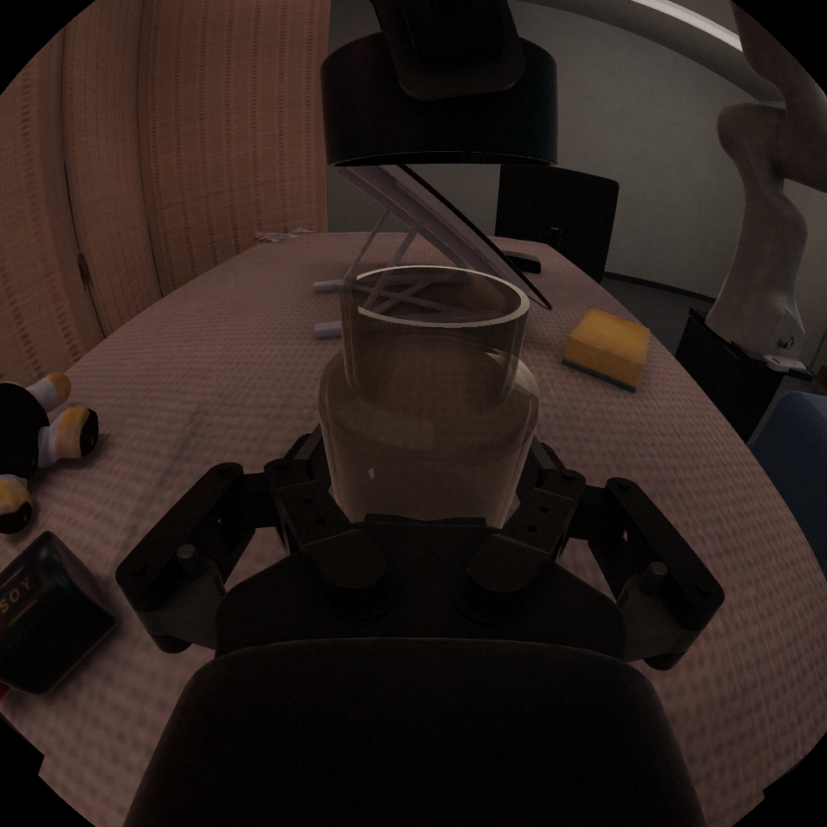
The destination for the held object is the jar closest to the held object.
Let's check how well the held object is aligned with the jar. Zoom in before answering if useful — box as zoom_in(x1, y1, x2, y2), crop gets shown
zoom_in(280, 10, 610, 340)
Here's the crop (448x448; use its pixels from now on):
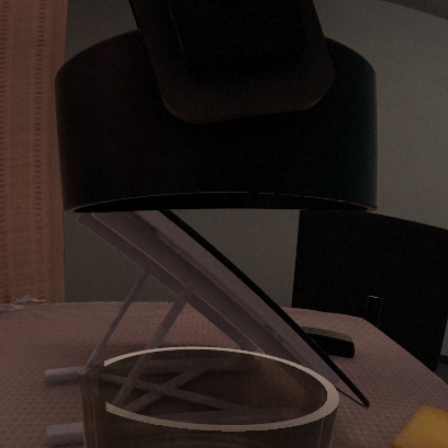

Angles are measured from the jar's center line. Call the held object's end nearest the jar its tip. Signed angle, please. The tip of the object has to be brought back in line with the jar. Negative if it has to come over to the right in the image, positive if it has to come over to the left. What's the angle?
4°

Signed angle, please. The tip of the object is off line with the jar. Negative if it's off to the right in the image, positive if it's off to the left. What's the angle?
-4°

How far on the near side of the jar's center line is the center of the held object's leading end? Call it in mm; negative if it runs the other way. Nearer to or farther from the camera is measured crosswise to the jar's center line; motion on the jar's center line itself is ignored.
-0.9

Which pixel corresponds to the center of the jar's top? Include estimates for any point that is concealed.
(210, 378)

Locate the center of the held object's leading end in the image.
(220, 202)

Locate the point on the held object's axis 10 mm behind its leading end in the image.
(218, 155)

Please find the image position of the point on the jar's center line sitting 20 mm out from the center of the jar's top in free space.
(214, 287)

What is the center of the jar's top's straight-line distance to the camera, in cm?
10.7 cm

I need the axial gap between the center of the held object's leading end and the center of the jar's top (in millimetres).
37.7 mm

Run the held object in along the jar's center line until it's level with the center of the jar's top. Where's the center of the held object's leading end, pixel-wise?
(212, 377)

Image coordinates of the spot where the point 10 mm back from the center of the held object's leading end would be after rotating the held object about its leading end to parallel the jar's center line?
(222, 155)
